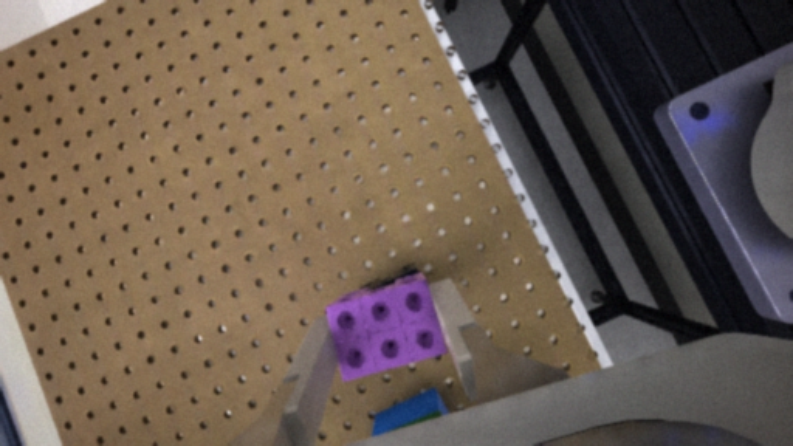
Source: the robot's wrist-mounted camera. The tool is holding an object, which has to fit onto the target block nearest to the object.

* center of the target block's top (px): [394, 306]
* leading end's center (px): [389, 311]
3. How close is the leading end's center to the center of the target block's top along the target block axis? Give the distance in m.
Can't tell exactly from this far: roughly 0.000 to 0.016 m. A closer look would help.
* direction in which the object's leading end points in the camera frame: [0.04, 0.10, 0.99]
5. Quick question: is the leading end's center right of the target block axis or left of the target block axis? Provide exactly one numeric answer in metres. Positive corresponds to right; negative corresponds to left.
-0.003
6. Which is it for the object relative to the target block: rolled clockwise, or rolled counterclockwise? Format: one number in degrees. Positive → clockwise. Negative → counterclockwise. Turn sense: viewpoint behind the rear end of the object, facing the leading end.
9.5
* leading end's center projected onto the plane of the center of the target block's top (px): [391, 306]
